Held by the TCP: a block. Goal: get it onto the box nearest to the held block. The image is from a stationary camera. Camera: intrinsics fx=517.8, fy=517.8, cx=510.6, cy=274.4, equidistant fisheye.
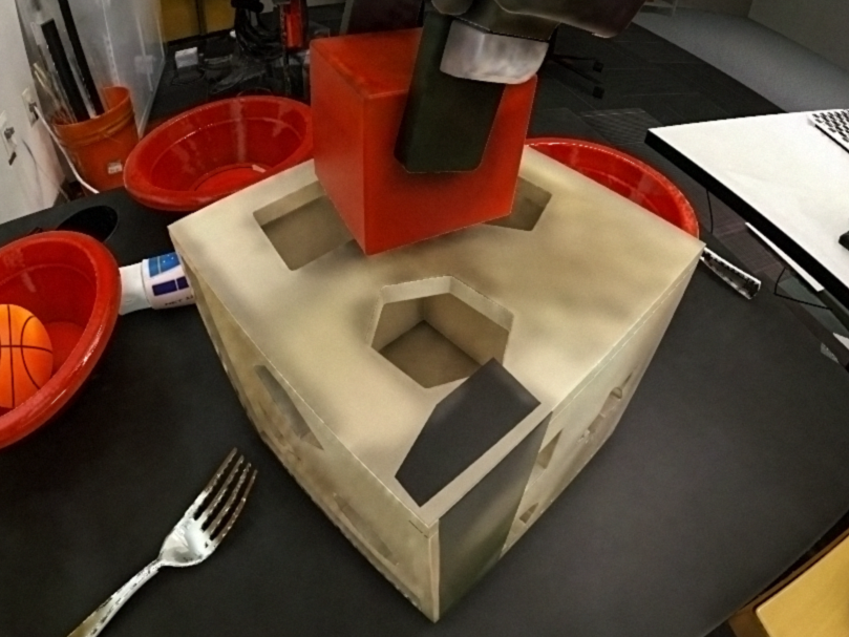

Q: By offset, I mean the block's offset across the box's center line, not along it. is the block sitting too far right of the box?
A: no
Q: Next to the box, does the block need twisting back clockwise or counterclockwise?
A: counterclockwise
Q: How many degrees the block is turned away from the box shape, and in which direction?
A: 15° clockwise
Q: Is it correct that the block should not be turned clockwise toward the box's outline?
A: Yes
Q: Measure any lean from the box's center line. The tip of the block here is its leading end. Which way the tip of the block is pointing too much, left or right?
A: It points too much to the left.
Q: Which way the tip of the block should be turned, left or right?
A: It should be turned to the right.
